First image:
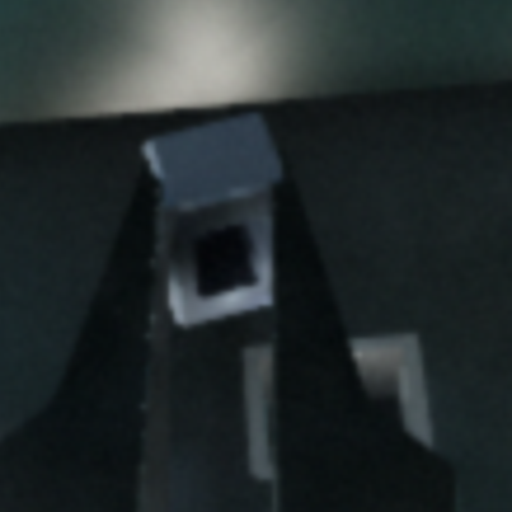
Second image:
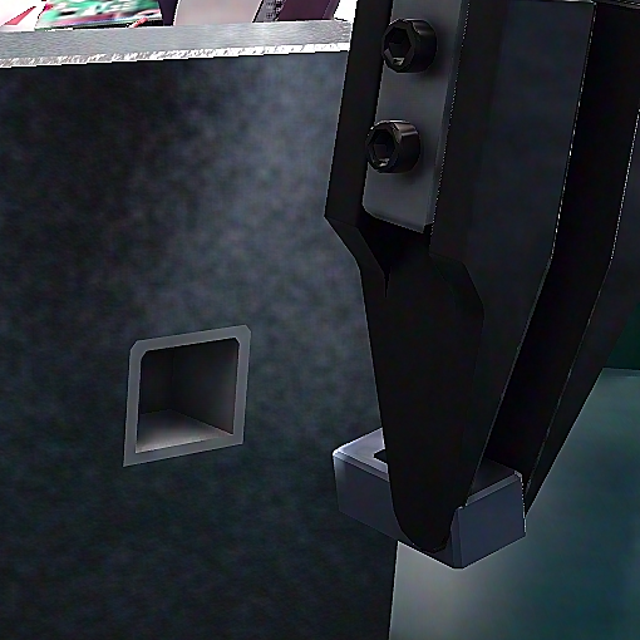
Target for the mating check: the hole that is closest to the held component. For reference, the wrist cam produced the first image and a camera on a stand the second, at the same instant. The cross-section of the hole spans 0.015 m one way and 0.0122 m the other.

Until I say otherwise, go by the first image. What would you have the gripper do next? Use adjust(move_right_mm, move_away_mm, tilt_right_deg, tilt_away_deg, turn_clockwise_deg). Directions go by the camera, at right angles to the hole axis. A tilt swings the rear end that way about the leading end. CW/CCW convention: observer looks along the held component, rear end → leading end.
adjust(10.1, -4.4, -3, -1, 14)
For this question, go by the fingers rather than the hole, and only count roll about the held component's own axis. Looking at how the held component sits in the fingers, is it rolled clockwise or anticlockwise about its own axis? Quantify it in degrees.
17° anticlockwise
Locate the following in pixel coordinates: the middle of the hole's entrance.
[336, 405]
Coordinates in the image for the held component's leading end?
[220, 282]
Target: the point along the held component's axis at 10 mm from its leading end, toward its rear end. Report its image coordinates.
[218, 223]
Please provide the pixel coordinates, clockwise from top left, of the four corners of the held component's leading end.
[156, 263], [261, 236], [286, 301], [178, 331]
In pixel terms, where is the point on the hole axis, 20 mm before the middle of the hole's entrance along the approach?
[333, 312]
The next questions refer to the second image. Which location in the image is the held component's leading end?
[367, 462]
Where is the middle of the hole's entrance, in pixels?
[188, 394]
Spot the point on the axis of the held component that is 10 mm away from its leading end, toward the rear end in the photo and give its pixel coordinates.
[428, 491]
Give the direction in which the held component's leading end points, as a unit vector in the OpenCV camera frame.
[-0.52, -0.24, 0.82]
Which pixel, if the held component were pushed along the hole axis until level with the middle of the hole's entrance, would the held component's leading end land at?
[250, 416]
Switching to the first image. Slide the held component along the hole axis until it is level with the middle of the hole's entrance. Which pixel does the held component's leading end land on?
[235, 375]
